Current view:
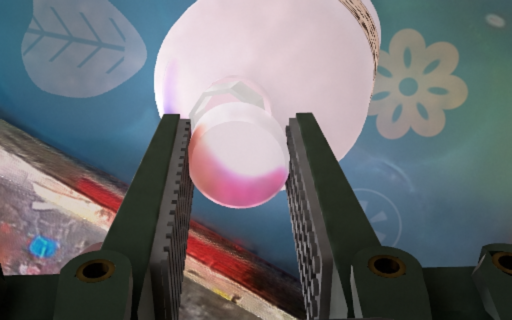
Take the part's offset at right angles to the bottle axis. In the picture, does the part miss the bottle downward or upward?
It misses downward in the picture.
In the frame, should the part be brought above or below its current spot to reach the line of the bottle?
Above
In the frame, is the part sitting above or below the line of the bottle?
Below
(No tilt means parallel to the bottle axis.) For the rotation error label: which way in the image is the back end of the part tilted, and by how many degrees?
Right, 14°
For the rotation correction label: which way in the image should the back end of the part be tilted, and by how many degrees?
Left, 14°
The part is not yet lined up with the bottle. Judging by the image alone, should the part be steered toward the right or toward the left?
Toward the left
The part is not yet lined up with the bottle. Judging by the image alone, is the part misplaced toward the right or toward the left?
Toward the right
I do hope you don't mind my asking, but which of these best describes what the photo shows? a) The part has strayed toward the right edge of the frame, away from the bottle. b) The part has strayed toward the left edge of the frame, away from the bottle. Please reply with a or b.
a
